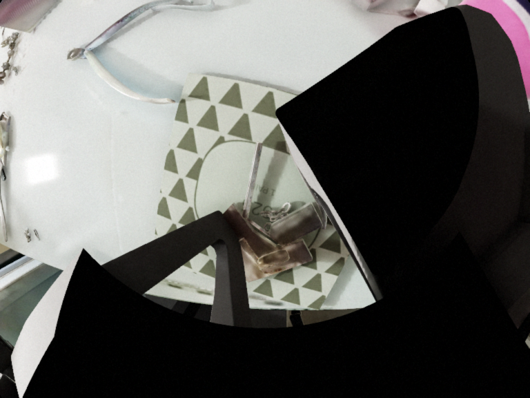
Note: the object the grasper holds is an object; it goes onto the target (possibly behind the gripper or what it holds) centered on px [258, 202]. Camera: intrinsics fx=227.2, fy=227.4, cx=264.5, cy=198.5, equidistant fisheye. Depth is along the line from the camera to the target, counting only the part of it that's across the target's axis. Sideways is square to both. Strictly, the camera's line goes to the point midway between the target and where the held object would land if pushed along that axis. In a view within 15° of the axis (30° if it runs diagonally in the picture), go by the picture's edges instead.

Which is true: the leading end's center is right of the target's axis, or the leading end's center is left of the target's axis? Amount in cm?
Right, 0.75 cm
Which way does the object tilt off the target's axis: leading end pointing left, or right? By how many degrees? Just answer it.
0 deg
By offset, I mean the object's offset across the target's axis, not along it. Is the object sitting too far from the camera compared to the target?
Yes
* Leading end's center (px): (269,222)
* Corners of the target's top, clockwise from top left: (187,68), (398,131), (319,313), (152,255)
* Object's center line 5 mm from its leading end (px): (268,226)
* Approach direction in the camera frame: [0.12, -0.25, 0.96]
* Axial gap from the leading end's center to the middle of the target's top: 0.08 cm
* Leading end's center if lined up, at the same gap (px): (258,203)
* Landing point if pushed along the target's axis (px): (269,221)
